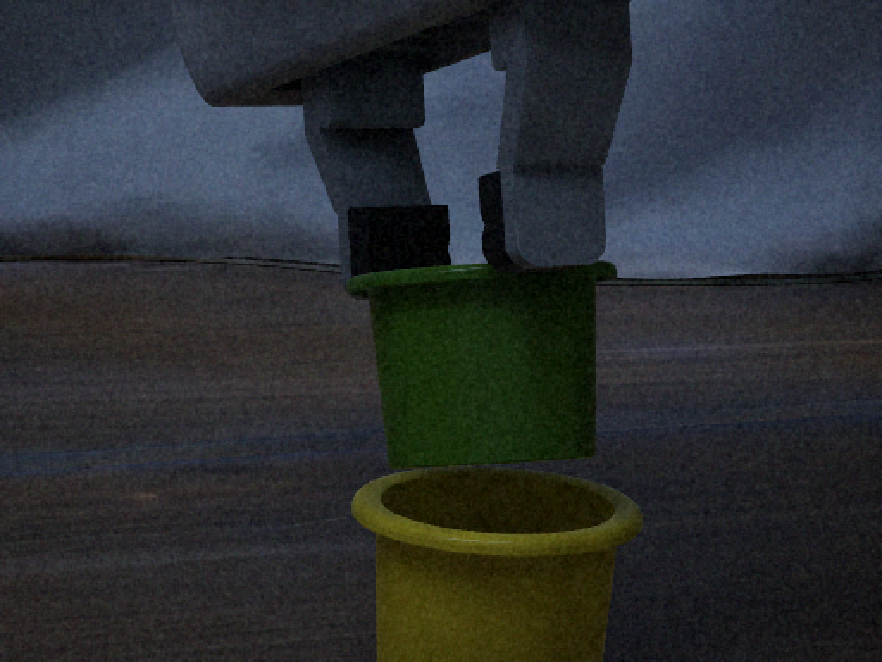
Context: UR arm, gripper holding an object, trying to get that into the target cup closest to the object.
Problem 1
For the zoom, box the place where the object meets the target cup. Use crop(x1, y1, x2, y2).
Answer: crop(270, 110, 740, 580)
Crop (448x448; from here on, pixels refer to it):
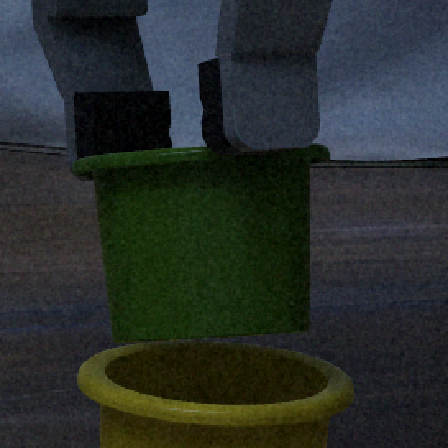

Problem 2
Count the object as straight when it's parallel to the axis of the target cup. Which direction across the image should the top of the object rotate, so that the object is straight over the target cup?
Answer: Right

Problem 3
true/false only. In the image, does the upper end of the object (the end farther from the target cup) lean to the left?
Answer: true

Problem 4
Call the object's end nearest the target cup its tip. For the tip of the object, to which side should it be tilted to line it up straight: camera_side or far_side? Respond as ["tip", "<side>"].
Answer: ["tip", "far_side"]

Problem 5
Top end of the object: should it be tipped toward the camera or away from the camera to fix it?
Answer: toward
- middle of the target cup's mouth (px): (216, 373)
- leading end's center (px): (211, 336)
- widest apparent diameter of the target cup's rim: 224 px
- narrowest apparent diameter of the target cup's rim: 58 px
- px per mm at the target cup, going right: 5.0
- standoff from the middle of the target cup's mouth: 8 mm
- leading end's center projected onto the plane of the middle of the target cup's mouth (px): (209, 374)
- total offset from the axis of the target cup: 2 mm
